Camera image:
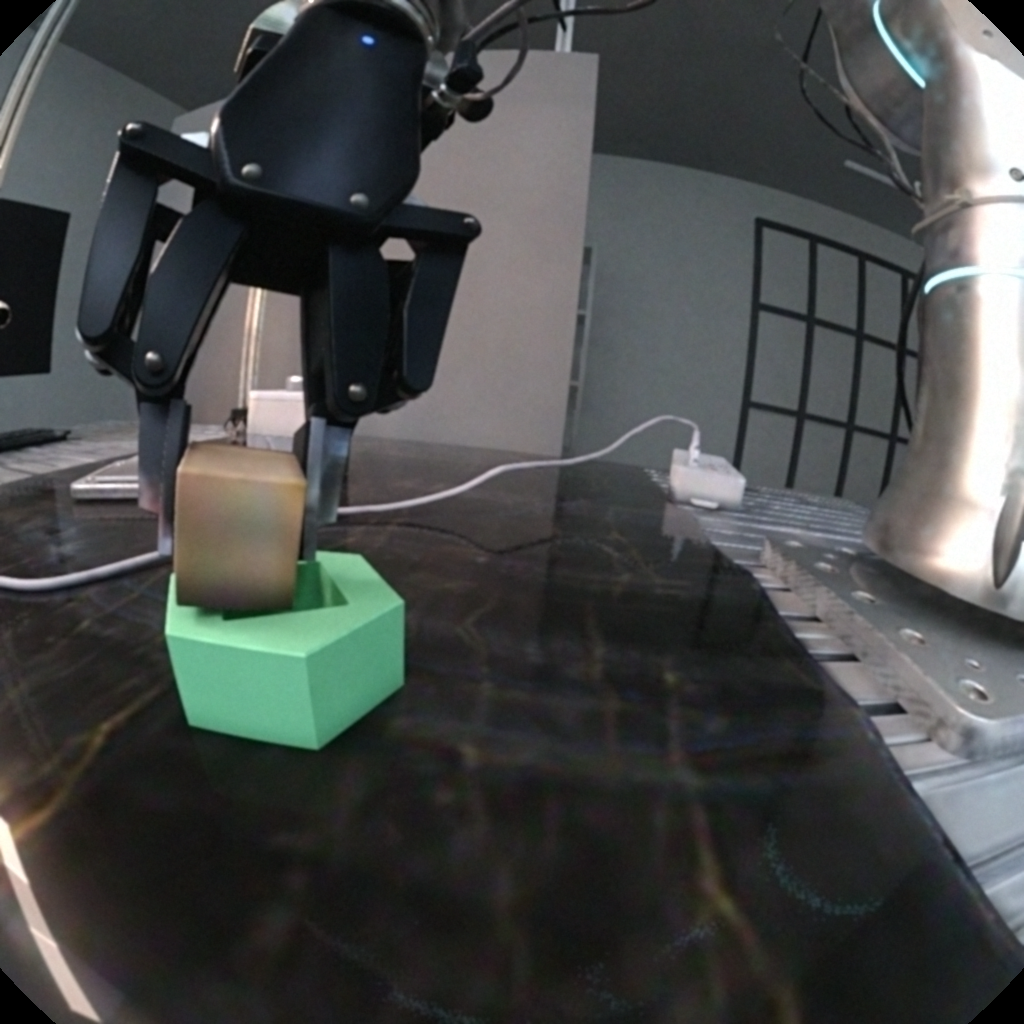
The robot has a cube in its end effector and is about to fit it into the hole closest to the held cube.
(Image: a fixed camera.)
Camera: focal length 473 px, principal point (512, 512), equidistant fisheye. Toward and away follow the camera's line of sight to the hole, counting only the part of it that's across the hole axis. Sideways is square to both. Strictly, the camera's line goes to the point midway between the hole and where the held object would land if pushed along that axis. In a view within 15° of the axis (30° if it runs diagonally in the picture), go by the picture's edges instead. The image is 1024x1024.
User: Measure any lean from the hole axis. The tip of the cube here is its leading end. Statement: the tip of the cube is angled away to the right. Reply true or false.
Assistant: false
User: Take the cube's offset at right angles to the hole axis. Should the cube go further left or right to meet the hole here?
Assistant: right
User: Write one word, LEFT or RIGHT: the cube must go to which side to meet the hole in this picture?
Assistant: RIGHT
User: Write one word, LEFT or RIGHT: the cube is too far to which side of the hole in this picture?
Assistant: LEFT
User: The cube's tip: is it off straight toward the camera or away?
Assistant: Away, by 5°.
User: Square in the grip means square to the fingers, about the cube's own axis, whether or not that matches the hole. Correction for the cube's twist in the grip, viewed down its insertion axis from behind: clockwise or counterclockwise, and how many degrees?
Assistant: Counterclockwise 3°
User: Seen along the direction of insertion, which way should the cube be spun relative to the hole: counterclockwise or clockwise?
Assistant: It should be spun counterclockwise.
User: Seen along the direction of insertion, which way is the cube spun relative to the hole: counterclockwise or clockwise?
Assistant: It's spun clockwise.
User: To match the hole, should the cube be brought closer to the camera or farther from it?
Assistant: Farther
